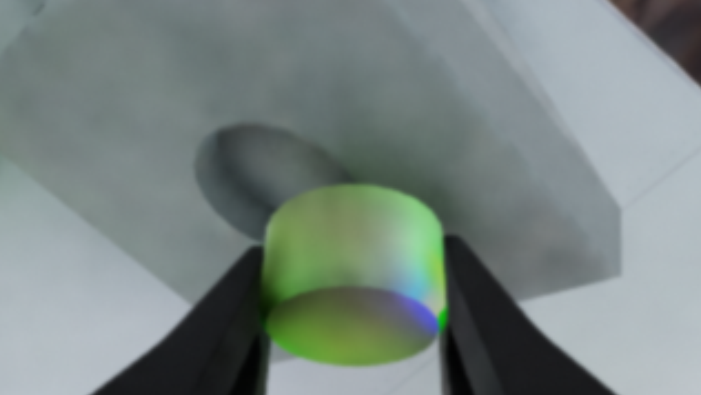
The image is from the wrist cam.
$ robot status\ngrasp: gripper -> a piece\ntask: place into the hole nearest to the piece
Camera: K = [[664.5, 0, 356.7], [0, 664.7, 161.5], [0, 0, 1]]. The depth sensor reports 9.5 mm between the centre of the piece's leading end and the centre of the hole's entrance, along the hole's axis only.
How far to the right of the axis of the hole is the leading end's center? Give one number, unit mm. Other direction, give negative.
16
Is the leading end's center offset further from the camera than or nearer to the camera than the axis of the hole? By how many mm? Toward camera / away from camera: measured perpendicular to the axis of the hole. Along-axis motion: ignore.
nearer, 9 mm
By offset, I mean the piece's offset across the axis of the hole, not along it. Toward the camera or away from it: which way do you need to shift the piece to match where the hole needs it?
Away
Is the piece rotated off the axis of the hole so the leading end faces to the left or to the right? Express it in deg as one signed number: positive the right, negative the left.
-16.0
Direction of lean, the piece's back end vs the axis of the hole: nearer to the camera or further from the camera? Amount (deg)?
further, 1.0°
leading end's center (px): (354, 239)
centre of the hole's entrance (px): (277, 193)
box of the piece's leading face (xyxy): [266, 184, 443, 284]
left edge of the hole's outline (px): (194, 156)
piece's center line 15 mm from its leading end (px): (352, 318)
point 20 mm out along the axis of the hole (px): (234, 274)
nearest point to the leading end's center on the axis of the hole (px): (258, 229)
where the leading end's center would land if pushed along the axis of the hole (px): (369, 200)
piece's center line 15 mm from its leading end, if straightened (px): (328, 310)
